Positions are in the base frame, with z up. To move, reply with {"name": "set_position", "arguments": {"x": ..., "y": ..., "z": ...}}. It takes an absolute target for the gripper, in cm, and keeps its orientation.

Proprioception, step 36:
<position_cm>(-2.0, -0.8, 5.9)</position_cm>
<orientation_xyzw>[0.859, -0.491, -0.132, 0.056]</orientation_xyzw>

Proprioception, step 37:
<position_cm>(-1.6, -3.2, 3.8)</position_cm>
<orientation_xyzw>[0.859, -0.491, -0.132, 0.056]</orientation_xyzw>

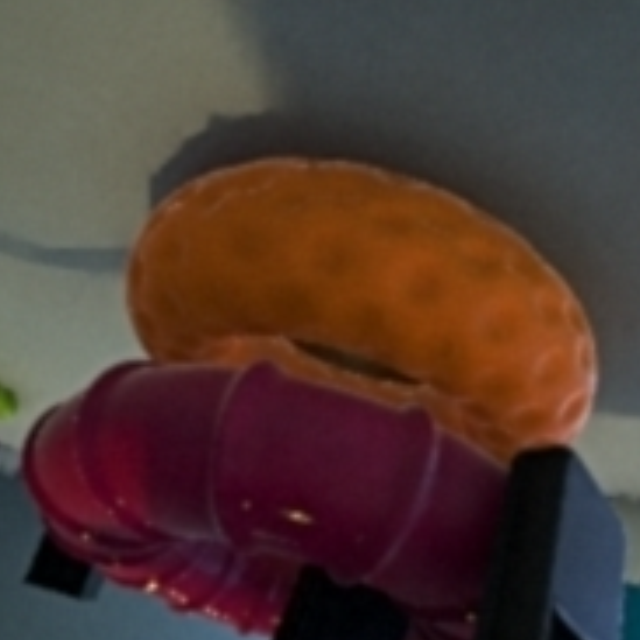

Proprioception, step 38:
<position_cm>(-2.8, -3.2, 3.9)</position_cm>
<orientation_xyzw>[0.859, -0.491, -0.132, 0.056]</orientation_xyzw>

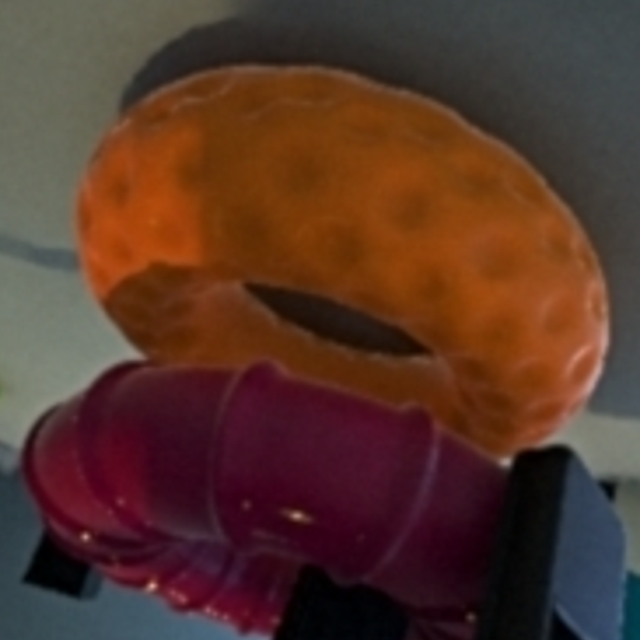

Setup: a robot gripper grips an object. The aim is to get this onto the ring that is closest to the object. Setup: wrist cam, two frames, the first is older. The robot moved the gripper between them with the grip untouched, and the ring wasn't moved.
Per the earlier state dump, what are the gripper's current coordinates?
(-2.8, -3.2, 3.9)

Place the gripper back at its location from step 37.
{"name": "set_position", "arguments": {"x": -1.6, "y": -3.2, "z": 3.8}}
